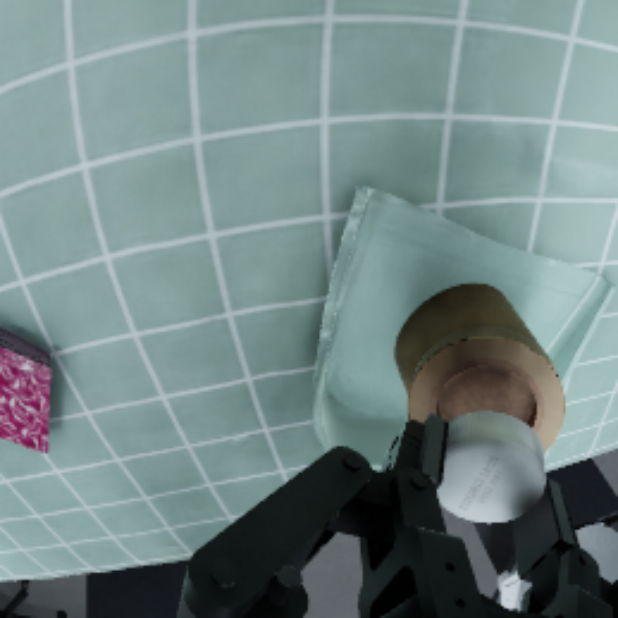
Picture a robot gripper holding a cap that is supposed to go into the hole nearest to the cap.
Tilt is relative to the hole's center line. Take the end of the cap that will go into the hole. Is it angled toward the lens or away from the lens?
Toward the lens

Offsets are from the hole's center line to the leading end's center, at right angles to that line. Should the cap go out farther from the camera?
No

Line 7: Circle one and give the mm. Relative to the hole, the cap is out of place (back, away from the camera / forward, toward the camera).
Back, away from the camera, 3.0 mm

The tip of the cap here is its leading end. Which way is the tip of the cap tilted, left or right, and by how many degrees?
Right, 5 degrees

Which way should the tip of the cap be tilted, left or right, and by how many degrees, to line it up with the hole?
Left, 5 degrees

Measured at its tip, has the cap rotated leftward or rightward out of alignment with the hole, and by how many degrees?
Rightward, 5°
